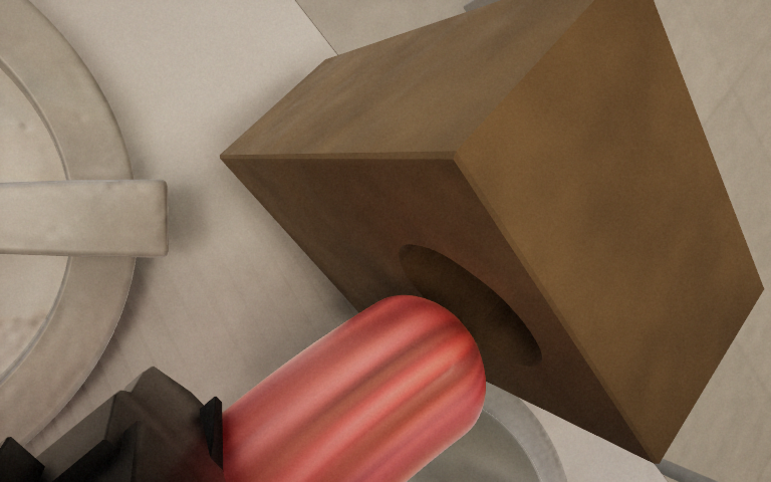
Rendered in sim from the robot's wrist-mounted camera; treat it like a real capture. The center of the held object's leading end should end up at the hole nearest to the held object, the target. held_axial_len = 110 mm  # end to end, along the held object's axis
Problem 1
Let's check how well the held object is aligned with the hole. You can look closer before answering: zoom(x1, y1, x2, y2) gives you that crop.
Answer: zoom(270, 132, 620, 482)
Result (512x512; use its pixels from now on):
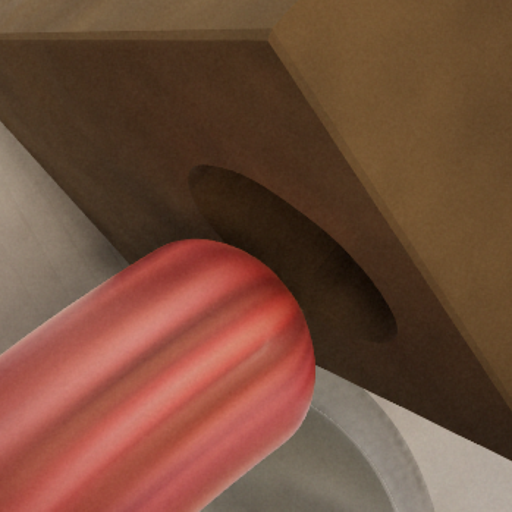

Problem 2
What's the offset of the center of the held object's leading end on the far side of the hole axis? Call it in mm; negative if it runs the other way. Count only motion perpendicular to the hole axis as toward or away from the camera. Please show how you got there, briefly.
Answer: Leading end at (268, 276), hole at (286, 255)
Gap along the axis ≈ 3.0 mm
Pushed straight in, it lands at (283, 258)
Its miss has a component of 4.0 px to the far side
Scale that way ≈ 2.5 px/mm
Offset = 4.0 / 2.5 = 1.6 mm
Final answer: +1.6

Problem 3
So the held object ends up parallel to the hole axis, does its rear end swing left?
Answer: No

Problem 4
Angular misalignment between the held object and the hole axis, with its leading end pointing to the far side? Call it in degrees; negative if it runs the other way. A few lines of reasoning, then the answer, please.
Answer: If it were straight, the held object would be seen about 74° from end-on
It's seen about 71° from end-on
Its rear end leans 74 - 71 = 3° to the near side, so its leading end points to the far side
Final answer: +3
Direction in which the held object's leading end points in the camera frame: [0.69, -0.65, 0.33]
